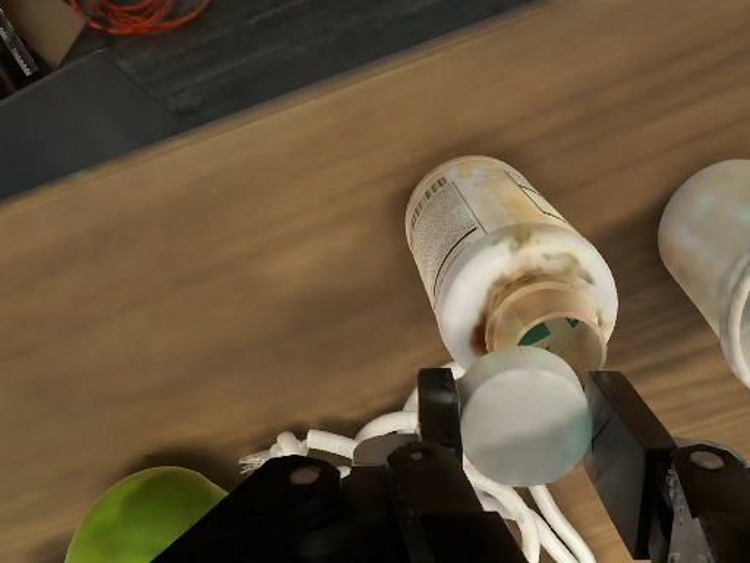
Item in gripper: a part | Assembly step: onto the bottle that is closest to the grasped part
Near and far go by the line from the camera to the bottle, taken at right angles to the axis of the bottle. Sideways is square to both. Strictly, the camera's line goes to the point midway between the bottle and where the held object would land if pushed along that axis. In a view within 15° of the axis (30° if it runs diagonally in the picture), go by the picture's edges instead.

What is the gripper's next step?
Tilt the part's back end 3° right and 8° away from the camera, pivoting on its leading end. Move the part 11.9 mm right and 3.7 mm towards the camera. Then slide it straight on.

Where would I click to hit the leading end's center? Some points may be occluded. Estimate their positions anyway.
x=517, y=404

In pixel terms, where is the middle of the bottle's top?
x=557, y=358

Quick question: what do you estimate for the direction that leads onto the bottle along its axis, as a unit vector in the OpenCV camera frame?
[-0.08, -0.39, 0.92]

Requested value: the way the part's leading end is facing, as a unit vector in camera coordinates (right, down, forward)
[0.03, -0.30, 0.95]

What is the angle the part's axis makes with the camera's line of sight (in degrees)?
27°

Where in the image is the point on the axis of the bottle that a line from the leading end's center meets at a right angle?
x=562, y=365

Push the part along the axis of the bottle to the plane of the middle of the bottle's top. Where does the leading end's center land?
x=514, y=396
